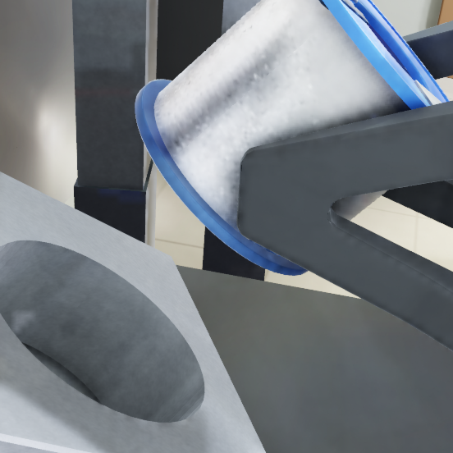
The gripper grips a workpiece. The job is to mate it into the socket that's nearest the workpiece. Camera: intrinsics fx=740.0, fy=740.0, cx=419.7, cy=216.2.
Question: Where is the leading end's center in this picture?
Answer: [231, 179]
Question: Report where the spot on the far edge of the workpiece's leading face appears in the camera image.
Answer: [259, 153]
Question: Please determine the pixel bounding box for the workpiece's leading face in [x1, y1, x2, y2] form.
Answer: [133, 85, 313, 276]
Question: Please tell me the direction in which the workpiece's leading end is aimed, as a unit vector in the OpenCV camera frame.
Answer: [-0.77, 0.60, 0.21]
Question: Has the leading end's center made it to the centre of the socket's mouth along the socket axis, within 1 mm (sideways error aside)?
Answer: no
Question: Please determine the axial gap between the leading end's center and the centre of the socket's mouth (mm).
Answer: 38 mm
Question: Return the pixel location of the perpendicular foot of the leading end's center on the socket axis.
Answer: [236, 188]
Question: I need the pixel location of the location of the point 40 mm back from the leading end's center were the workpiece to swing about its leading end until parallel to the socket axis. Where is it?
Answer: [370, 30]
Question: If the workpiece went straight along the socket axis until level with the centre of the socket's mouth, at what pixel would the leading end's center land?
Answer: [103, 316]
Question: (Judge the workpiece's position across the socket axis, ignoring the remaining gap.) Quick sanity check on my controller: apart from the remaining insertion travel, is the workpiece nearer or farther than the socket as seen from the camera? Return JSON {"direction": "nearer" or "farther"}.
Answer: {"direction": "farther"}
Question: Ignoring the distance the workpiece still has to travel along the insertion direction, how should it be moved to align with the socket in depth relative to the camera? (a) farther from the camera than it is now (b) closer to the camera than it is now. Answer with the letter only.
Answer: b
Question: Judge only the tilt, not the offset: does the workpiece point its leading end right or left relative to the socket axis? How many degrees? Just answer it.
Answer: left, 6°
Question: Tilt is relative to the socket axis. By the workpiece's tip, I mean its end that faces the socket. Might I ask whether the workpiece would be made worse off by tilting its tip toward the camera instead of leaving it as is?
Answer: No
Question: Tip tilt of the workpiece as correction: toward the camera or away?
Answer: As correction, the tip should be tilted 10° toward the camera.
